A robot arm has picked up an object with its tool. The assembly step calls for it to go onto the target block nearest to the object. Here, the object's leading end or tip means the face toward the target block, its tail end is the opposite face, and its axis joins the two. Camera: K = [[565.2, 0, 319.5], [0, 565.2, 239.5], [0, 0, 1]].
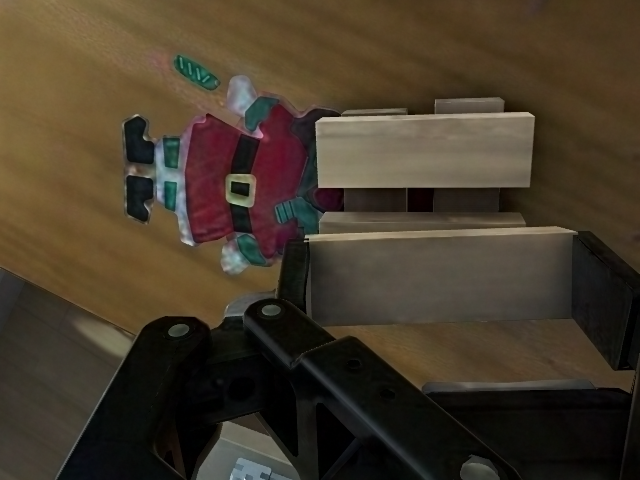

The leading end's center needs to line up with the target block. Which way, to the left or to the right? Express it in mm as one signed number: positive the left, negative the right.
4
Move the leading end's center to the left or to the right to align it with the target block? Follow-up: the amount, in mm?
Left, 4 mm
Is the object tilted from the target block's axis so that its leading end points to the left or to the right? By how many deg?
Left, 10°
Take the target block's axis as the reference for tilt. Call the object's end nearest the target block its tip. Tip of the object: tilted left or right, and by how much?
Left by 10°
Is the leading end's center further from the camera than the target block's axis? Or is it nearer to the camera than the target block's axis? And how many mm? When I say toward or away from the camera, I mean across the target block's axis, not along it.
Nearer, 9 mm
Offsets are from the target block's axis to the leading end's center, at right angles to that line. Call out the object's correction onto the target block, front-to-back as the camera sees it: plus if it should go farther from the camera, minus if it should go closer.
+9 mm
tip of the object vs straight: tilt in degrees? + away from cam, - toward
+11°
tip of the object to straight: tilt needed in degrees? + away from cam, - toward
-11°
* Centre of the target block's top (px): (418,253)
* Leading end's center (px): (431,270)
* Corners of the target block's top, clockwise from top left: (317,220), (527,222), (522,287), (320,282)
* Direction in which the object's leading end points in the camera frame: [0.01, -0.13, 0.99]
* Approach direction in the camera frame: [0.18, -0.31, 0.93]
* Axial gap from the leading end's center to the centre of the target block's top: 40 mm
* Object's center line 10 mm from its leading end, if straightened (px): (431,283)
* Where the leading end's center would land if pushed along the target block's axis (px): (430,230)
